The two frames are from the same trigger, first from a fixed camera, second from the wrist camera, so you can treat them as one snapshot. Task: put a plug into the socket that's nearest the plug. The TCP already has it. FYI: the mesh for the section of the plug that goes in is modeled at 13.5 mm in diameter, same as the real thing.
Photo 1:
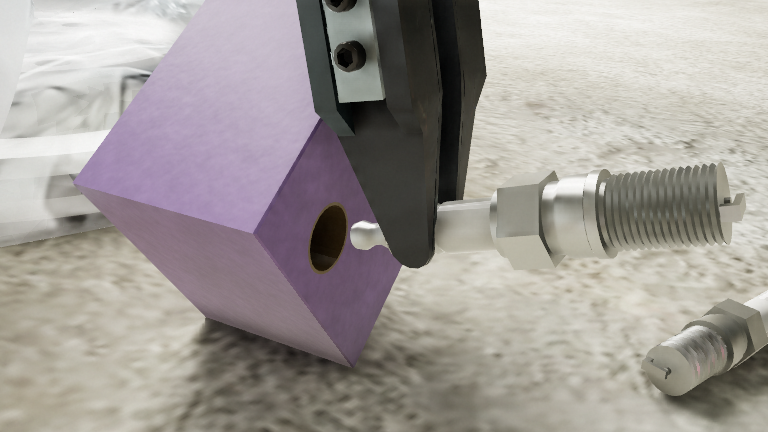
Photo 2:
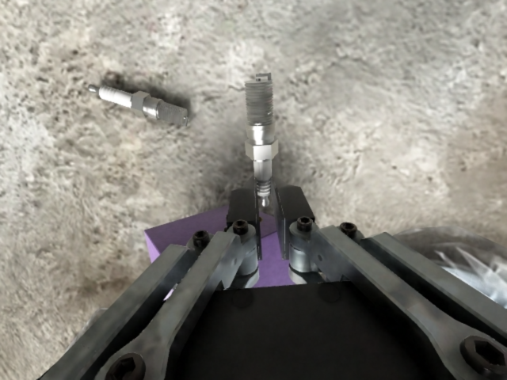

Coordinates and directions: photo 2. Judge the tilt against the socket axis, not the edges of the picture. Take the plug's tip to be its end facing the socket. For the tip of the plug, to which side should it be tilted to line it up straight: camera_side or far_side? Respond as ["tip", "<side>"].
["tip", "camera_side"]

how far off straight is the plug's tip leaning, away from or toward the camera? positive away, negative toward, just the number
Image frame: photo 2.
+19°

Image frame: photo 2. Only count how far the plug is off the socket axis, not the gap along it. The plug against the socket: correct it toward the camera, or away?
away

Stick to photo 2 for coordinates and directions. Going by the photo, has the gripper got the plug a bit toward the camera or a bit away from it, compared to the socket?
A bit toward the camera, 8.0 mm.

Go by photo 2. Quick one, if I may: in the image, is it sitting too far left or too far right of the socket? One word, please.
right

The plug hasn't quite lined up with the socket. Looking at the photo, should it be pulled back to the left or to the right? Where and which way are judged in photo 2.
It should be pulled back to the left.

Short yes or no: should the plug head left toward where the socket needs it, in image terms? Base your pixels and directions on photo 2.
Yes
